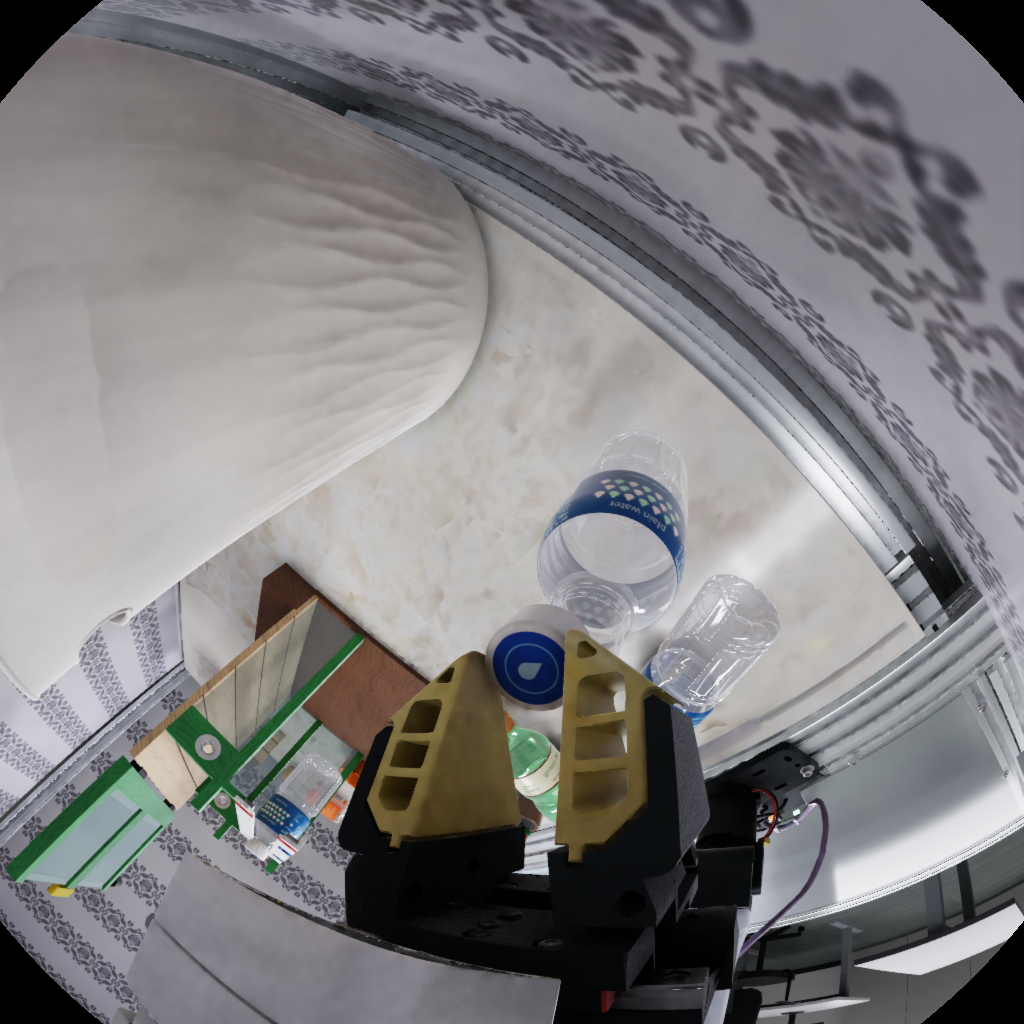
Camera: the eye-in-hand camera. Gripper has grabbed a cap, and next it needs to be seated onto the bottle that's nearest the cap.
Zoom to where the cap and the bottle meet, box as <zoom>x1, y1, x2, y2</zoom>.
<zoom>490, 530, 730, 770</zoom>
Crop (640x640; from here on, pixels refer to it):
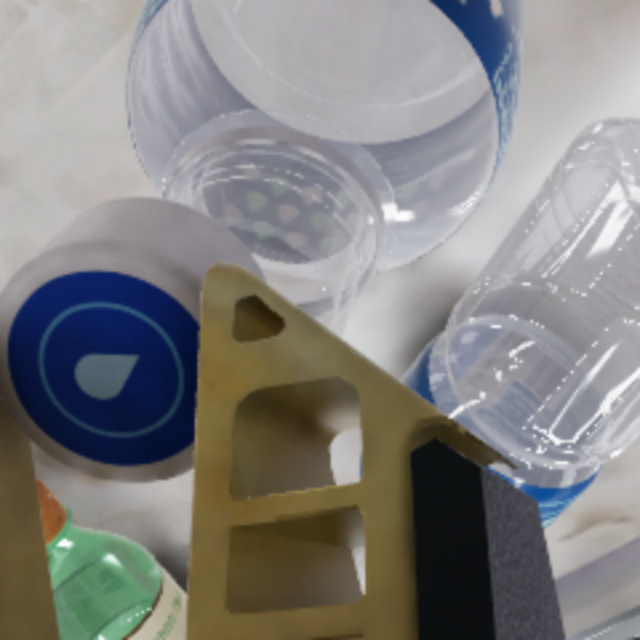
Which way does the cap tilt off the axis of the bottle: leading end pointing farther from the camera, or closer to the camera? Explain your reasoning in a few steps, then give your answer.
If it were straight, the cap would be seen about 45° from end-on
It's seen about 30° from end-on
Its rear end leans 45 - 30 = 15° closer to the camera, so its leading end points farther from the camera
So: farther
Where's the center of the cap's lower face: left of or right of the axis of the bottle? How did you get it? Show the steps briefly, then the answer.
Leading end at (150, 316), bottle at (244, 301)
Gap along the axis ≈ 8.0 mm
Pushed straight on, it lands at (169, 276)
Its miss has a component of 78.9 px left
Scale that way ≈ 7.98 px/mm
Offset = 78.9 / 7.98 = 9.9 mm
So: left
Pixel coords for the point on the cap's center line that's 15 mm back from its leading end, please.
(110, 370)
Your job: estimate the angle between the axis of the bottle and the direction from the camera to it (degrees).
43 degrees
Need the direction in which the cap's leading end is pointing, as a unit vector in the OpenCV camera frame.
[0.36, -0.13, 0.92]
